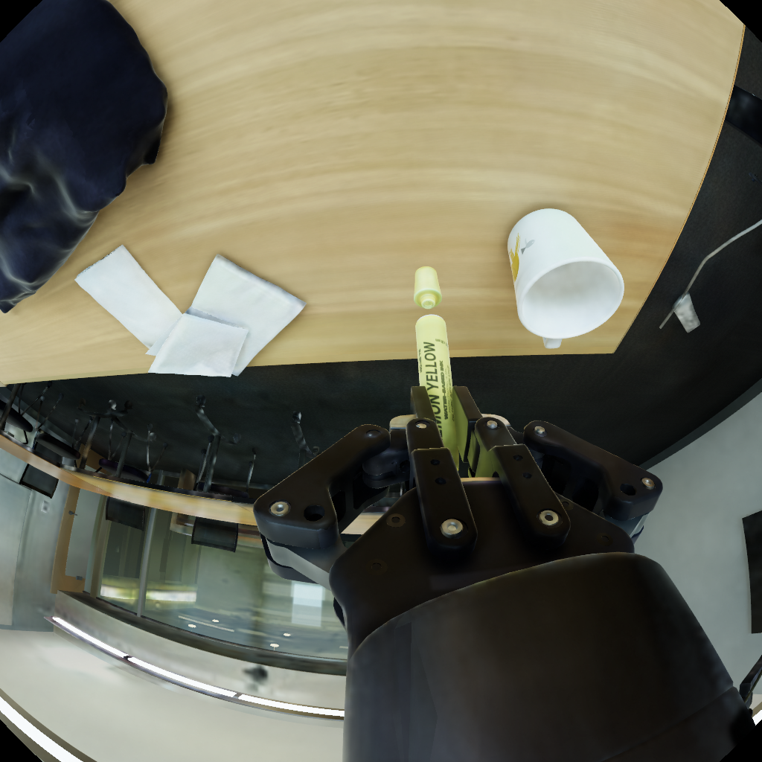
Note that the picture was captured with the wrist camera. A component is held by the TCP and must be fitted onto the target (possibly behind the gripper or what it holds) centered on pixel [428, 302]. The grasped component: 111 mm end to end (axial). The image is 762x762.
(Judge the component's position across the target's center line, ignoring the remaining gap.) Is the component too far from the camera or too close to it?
Too close to the camera, by 2 mm.
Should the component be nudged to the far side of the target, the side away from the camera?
Yes
